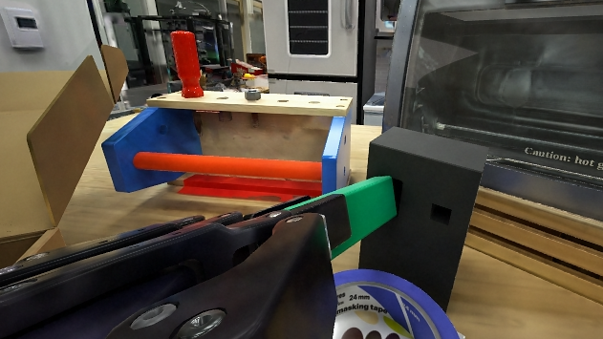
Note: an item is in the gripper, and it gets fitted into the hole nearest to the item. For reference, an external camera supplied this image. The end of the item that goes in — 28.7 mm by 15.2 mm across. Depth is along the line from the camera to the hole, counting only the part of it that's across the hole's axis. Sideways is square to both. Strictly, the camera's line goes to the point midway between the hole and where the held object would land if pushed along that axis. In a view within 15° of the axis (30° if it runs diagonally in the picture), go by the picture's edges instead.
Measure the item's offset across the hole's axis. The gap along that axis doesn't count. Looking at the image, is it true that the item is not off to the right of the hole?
Yes

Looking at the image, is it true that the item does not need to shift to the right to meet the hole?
No

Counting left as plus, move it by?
-2.3 mm

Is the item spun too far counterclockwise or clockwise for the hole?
Counterclockwise

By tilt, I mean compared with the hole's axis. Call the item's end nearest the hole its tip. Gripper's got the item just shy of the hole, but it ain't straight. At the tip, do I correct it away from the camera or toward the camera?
Toward

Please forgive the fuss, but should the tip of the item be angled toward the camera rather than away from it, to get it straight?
Yes

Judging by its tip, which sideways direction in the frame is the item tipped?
Right

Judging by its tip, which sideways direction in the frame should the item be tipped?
Left

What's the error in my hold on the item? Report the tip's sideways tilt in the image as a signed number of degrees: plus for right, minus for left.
10°
